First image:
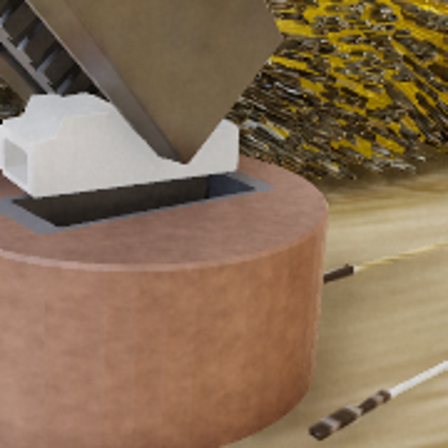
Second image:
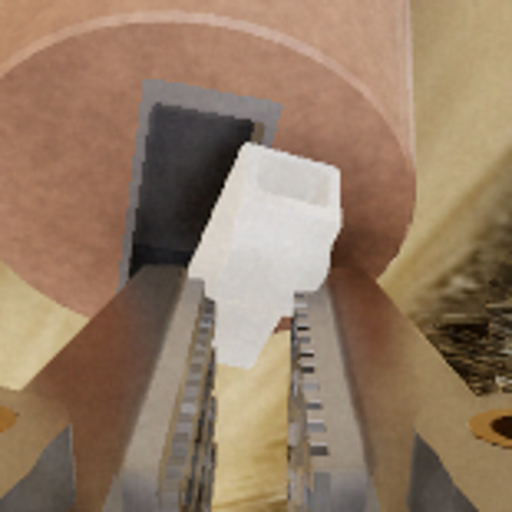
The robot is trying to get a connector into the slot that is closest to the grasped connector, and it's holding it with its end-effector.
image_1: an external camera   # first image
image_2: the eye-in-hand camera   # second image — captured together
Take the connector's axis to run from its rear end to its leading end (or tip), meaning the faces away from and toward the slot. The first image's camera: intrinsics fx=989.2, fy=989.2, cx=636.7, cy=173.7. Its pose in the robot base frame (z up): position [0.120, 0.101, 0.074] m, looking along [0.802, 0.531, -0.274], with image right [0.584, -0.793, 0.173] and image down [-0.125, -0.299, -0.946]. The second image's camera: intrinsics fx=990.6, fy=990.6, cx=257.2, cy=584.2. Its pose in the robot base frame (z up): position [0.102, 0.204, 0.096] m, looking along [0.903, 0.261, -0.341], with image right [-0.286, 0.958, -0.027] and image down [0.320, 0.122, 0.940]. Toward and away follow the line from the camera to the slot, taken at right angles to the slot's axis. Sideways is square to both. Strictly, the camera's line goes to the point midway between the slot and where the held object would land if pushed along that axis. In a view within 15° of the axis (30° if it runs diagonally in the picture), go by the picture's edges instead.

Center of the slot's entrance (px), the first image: (142, 194)
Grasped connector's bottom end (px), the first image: (126, 173)
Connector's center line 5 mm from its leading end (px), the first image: (126, 137)
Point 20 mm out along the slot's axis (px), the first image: (148, 43)
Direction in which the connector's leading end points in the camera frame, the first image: [-0.16, 0.95, 0.28]
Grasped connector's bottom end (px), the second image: (248, 242)
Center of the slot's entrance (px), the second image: (188, 214)
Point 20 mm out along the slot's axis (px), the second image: (178, 383)
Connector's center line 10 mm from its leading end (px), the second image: (246, 321)
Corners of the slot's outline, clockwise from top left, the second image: (151, 102), (267, 123), (217, 301), (126, 287)
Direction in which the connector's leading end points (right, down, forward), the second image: [0.02, -0.93, 0.35]
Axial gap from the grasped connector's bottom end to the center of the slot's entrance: 0.001 m
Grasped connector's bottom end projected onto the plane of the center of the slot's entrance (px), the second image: (248, 237)
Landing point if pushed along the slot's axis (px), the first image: (125, 177)

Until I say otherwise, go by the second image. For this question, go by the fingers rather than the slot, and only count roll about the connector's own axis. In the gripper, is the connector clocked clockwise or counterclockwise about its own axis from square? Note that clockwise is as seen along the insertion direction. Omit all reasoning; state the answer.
Clockwise

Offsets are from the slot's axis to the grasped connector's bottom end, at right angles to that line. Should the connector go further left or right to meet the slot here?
left

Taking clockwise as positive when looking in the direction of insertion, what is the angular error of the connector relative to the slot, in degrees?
7°

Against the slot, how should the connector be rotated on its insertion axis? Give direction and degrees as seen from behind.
Anticlockwise 7°

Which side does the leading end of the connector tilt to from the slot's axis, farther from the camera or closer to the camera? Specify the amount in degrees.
Farther, 1°

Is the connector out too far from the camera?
Yes
